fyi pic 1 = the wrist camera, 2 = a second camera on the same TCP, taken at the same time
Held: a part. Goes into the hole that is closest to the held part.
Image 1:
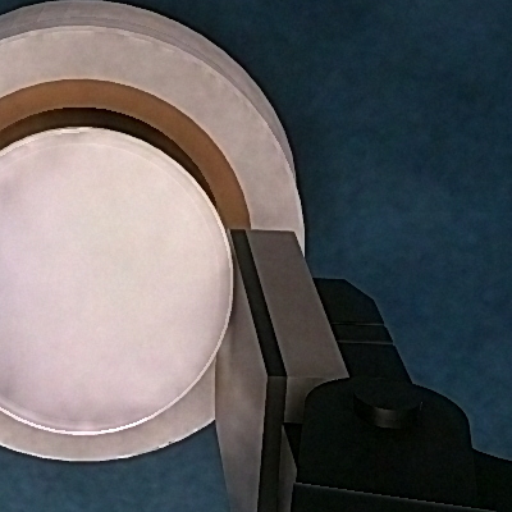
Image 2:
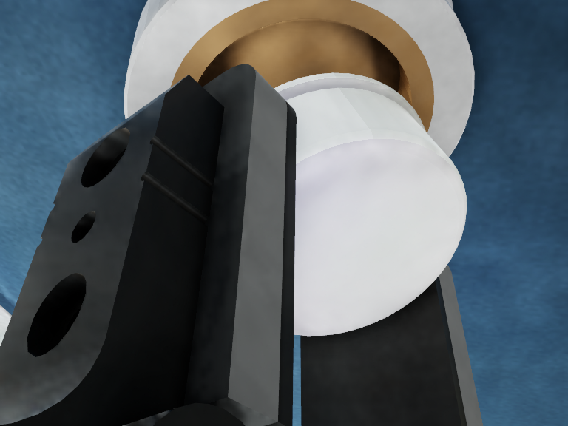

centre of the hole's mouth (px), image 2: [301, 123]
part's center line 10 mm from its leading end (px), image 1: [81, 277]
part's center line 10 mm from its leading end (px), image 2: [341, 229]
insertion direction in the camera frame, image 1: [0.05, -0.12, 0.99]
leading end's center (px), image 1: [80, 274]
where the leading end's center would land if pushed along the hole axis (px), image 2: [306, 122]
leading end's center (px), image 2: [316, 183]
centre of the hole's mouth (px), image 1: [80, 248]
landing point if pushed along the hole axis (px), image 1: [83, 243]
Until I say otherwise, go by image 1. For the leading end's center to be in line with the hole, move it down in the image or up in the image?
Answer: down
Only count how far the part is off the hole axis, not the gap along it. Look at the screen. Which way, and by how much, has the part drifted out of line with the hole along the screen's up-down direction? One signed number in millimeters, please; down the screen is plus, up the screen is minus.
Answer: -0.6 mm
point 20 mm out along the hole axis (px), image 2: [316, 218]
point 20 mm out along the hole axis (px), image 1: [75, 296]
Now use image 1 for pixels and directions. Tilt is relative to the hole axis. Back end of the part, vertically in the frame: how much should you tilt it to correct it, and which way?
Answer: 13.4°, down
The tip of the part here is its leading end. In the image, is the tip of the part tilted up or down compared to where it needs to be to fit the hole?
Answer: down
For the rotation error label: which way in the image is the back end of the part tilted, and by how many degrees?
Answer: Right, 1.5°
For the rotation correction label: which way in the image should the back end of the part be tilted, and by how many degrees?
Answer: Left, 1.5°
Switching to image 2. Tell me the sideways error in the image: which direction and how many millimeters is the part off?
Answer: Right, 0.7 mm
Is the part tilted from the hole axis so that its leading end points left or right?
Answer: left
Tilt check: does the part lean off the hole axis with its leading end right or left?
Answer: left
